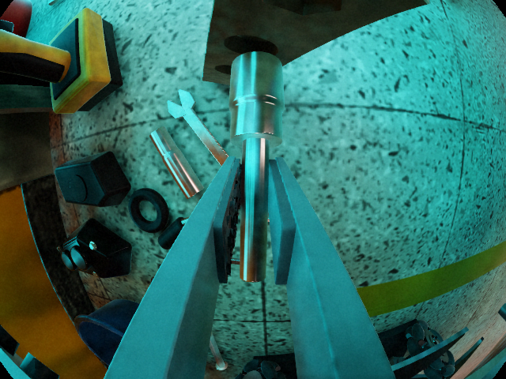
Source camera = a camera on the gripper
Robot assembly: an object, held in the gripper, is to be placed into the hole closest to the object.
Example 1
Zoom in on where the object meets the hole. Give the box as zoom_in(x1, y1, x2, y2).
zoom_in(100, 0, 410, 310)
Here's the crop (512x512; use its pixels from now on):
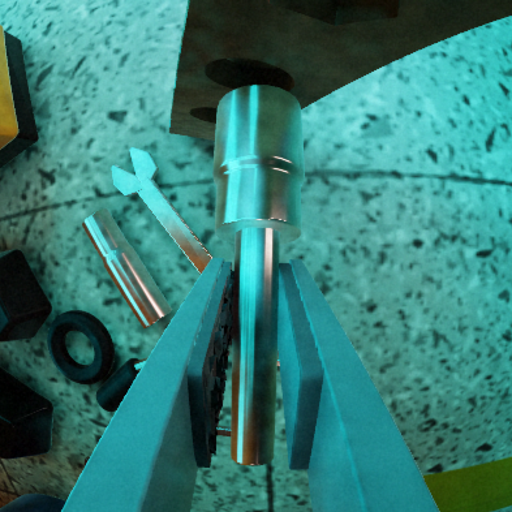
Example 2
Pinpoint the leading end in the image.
(259, 110)
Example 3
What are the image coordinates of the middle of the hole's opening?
(249, 77)
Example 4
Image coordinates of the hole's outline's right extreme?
(294, 86)
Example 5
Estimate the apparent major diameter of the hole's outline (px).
92 px
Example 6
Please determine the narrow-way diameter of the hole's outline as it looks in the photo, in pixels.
33 px
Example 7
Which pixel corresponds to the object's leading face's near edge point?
(263, 83)
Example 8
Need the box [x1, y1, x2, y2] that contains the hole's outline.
[203, 58, 295, 94]
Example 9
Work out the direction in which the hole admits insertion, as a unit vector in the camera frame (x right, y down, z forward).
[0.17, -0.95, -0.27]
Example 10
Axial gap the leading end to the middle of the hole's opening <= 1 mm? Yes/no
No
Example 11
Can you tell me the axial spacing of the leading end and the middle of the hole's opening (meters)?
0.010 m
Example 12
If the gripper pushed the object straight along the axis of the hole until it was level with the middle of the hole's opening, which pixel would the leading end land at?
(264, 83)
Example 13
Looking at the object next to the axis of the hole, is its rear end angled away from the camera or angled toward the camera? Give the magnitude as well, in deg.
Toward, 22°
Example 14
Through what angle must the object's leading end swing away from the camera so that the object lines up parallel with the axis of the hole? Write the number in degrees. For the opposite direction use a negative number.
-22
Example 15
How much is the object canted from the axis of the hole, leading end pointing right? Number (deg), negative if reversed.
-7
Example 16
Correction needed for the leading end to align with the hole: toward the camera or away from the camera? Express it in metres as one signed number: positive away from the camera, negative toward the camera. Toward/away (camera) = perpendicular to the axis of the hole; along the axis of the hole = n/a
-0.003
